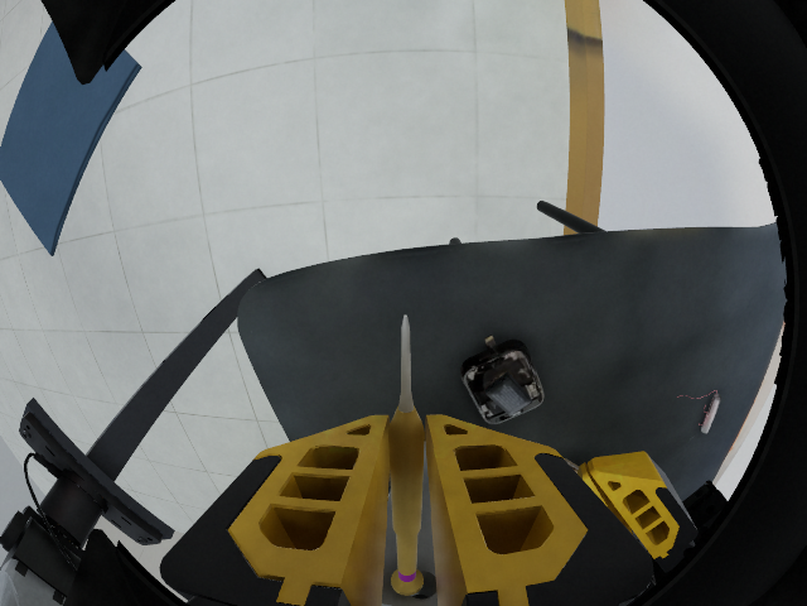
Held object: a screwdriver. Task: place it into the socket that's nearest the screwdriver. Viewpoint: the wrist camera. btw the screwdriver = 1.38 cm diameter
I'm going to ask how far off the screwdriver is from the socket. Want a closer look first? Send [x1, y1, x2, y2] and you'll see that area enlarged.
[350, 476, 480, 606]
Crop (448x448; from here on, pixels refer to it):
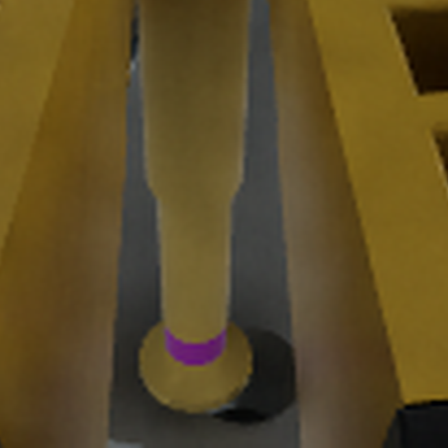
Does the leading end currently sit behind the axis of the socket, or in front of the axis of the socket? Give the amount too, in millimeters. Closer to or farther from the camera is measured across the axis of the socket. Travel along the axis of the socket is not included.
in front, 0.5 mm
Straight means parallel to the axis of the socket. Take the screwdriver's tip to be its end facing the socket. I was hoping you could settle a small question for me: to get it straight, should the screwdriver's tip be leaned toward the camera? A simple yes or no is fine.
No
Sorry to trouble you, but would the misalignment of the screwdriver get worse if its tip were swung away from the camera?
No
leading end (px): x=195, y=368
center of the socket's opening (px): x=245, y=375
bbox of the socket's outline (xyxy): [187, 326, 303, 424]
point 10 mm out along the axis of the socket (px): x=247, y=349
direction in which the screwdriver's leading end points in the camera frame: [0.01, 0.94, 0.35]
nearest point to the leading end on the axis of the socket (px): x=246, y=366
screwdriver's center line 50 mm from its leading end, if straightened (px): x=193, y=200
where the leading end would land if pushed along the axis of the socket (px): x=195, y=377
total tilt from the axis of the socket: 4 degrees
